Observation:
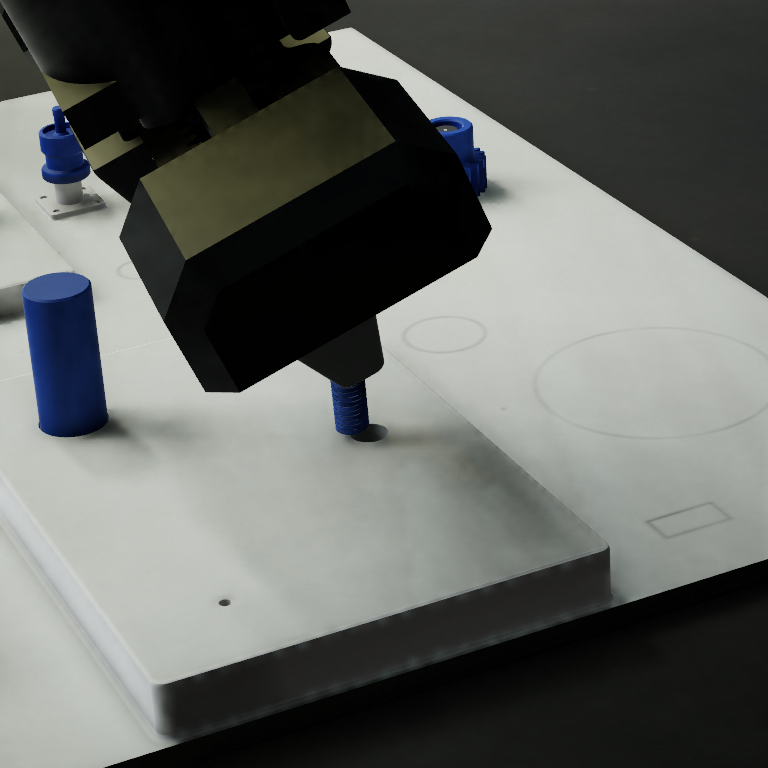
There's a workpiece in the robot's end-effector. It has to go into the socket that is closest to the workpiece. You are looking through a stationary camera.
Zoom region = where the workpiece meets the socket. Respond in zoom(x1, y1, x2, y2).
zoom(300, 330, 440, 470)
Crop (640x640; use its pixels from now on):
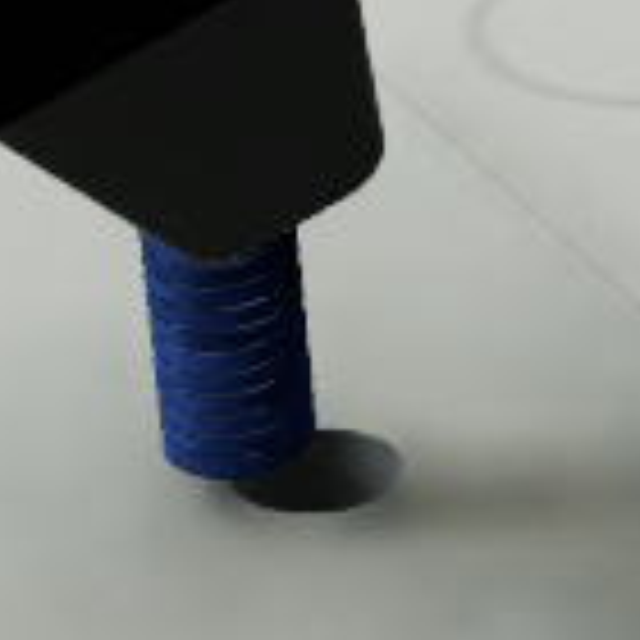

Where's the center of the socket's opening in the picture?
[318, 469]

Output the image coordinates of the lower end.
[239, 436]

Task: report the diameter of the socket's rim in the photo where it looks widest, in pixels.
174

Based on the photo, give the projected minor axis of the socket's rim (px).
80

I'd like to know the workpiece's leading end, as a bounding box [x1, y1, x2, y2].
[161, 392, 318, 481]

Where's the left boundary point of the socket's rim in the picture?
[230, 475]

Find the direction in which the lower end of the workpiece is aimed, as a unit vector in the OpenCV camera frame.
[0.08, 0.83, 0.55]

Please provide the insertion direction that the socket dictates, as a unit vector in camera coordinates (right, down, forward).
[0.06, 0.89, 0.45]

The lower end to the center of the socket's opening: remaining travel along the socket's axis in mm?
2.1 mm

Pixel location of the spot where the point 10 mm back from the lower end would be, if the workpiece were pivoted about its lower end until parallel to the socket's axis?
[226, 263]

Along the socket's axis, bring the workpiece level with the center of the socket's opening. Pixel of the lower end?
[242, 472]

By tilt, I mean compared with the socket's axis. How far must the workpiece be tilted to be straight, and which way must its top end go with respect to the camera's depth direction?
6 degrees, top end away from the camera

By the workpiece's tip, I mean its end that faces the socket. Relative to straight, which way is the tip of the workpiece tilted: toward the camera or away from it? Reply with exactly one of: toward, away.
away

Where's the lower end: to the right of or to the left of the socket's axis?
left
